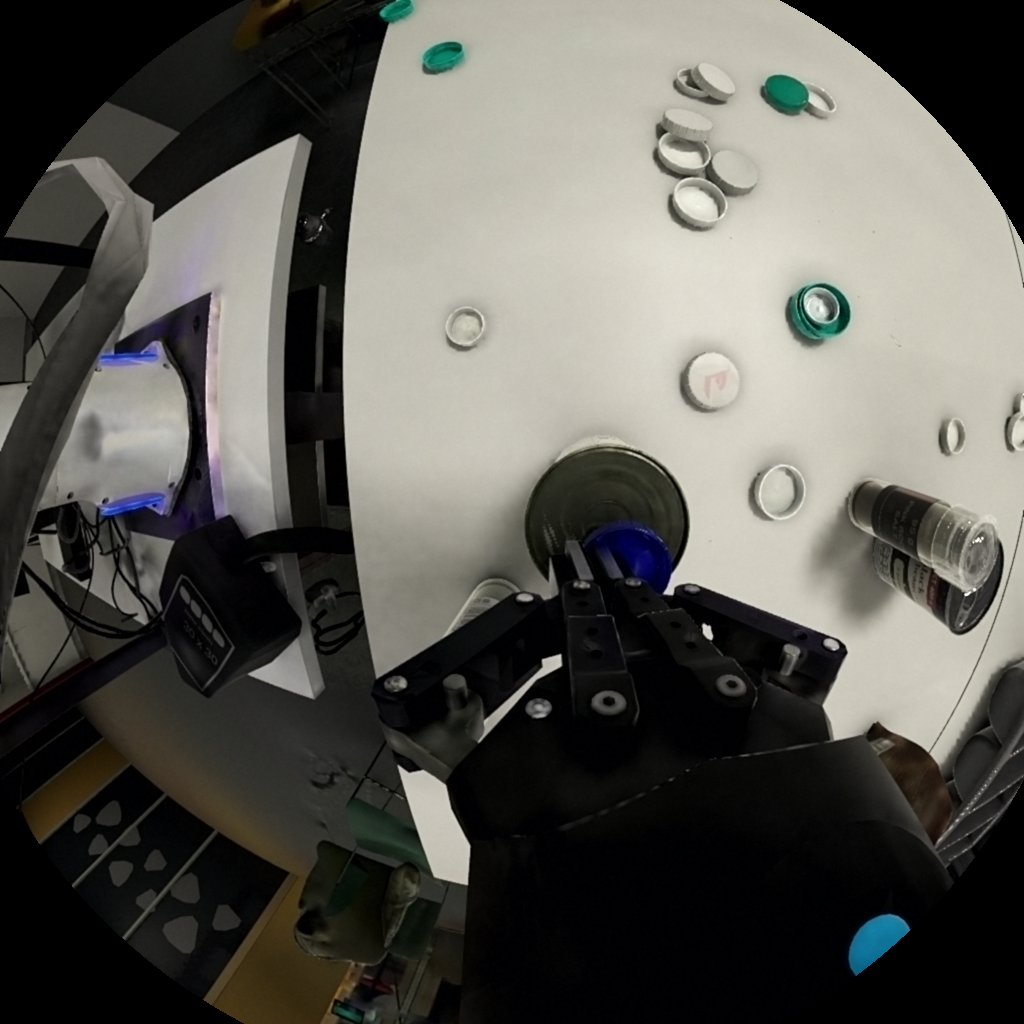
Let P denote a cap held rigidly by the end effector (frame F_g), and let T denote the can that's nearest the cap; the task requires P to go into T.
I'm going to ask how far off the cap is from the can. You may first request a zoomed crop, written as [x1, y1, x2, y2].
[390, 400, 760, 770]
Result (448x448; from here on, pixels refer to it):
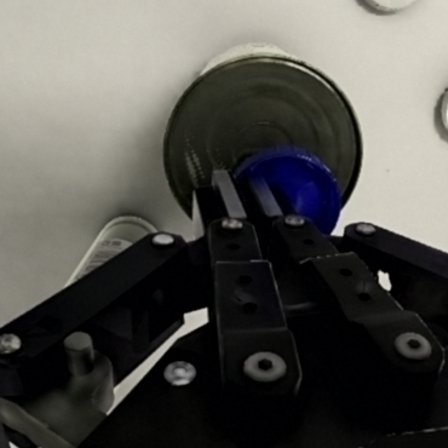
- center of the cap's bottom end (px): [281, 195]
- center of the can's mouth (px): [263, 157]
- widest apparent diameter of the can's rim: 195 px
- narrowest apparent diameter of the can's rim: 188 px
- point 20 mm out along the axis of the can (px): [266, 174]
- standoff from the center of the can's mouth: 6.2 mm
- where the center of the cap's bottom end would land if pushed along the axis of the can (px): [280, 189]

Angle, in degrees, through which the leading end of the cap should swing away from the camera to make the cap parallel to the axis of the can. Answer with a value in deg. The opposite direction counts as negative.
3.0

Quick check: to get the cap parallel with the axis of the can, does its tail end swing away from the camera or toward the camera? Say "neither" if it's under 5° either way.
neither

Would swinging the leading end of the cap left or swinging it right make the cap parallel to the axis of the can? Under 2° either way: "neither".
neither

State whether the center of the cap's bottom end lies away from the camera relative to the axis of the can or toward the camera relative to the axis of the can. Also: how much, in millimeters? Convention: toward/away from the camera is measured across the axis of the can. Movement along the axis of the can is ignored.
away, 13.6 mm

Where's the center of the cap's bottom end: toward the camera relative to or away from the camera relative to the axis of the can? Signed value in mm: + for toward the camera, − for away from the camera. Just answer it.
-13.6
